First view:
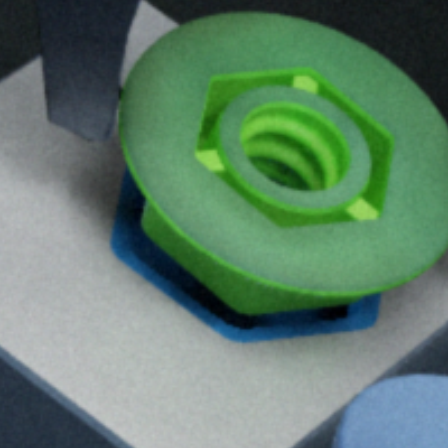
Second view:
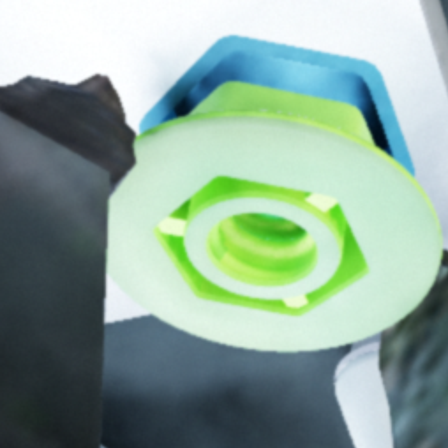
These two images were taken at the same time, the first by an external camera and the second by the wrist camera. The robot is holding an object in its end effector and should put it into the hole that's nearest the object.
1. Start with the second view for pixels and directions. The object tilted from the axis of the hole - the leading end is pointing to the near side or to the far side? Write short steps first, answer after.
If it were straight, the object would be seen about 39° from end-on
It's seen about 46° from end-on
Its rear end leans 46 - 39 = 7° to the far side, so its leading end points to the near side
=> Near side

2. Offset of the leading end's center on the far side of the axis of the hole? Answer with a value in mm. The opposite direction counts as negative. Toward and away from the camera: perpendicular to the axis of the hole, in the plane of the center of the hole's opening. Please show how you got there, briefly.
The second view: leading end at (274, 169), hole at (277, 152)
The first view: leading end at (259, 219), hole at (251, 237)
Let g be the gap along the axis, d the offset away from the second view's camera, and s the offset to the right in the second view
s ≈ -0.1 mm
In the second view it looks 2.0 mm out along the axis: 0.61 g + 0.79 d = 2.0
In the first view it looks 2.0 mm out along the axis: 0.75 g - 0.5 d + 0.43 s = 2.0
Solving: g = 2.9 mm, d = 0.3 mm
=> 0.3
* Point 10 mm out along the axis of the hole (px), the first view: (277, 168)
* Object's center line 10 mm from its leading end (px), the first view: (289, 158)
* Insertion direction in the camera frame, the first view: [-0.23, 0.73, 0.65]
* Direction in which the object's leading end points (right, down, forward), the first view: [-0.26, 0.64, 0.72]
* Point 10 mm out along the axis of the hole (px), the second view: (269, 209)
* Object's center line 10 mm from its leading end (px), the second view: (264, 237)
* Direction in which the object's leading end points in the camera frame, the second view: [0.10, -0.68, 0.73]
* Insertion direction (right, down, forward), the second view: [0.07, -0.59, 0.80]
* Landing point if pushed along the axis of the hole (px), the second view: (277, 153)
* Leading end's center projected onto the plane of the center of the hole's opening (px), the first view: (252, 238)

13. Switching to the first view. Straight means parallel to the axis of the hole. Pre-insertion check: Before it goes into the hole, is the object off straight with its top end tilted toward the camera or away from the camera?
Its top end is tilted 6° toward the camera.

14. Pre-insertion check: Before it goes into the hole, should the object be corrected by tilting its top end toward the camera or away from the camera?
Its top end should be tilted 6° away from the camera.
